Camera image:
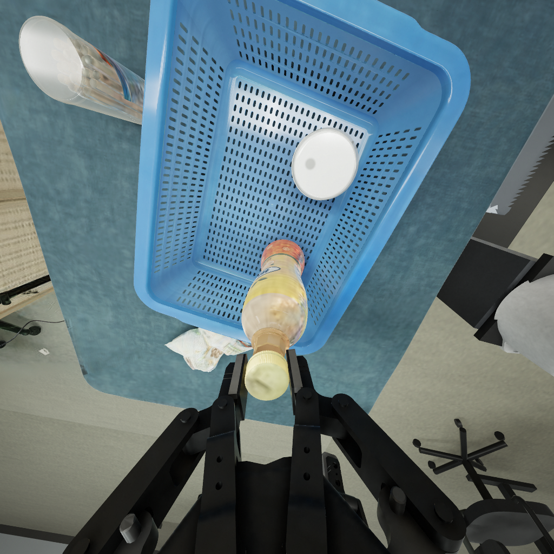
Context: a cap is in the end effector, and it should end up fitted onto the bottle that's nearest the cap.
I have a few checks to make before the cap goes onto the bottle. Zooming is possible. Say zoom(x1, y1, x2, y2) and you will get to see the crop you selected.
zoom(220, 310, 320, 410)
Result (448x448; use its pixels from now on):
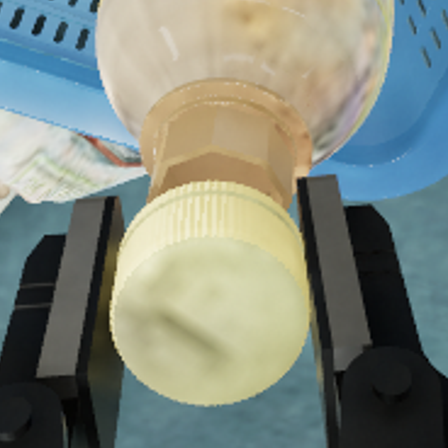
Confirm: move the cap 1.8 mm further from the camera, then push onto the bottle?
No. That move goes the wrong way. Tilt the cap's rear end 4° to the left and 14° further from the camera, pivoting on its leading end. Shift the cap 1.8 mm nearer to the camera. Then guide it straight on.
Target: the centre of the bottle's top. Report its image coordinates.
(218, 201)
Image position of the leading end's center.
(212, 265)
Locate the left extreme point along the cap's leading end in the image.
(117, 257)
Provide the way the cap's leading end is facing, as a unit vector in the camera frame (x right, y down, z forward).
[-0.04, -0.20, 0.98]
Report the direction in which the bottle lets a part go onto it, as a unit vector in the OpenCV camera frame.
[0.06, -0.43, 0.90]
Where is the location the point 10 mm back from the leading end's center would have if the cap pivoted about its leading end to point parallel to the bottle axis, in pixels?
(205, 318)
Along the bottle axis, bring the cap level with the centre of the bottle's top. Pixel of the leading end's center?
(219, 209)
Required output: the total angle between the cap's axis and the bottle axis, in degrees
15°
